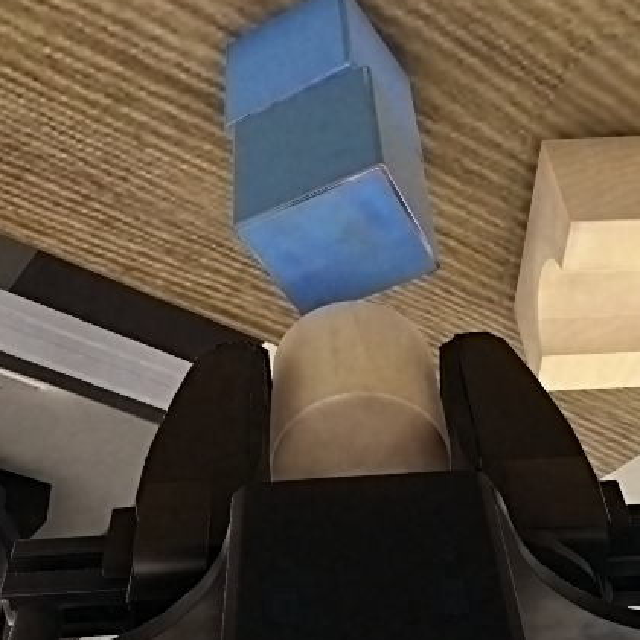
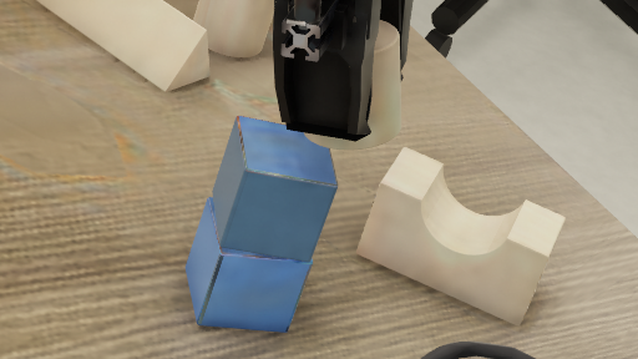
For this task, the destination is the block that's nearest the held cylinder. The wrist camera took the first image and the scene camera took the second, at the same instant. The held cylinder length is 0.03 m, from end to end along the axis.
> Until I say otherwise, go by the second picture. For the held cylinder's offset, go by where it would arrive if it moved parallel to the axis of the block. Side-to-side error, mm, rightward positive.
16.2 mm
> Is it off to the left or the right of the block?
right
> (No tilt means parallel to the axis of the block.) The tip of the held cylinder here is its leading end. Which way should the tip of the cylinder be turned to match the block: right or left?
Left
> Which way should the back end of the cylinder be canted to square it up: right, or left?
It should be canted right.
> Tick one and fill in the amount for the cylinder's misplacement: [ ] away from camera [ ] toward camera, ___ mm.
Toward camera, 1.3 mm
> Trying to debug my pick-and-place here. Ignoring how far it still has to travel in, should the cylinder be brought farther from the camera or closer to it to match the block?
Farther
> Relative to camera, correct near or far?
Far
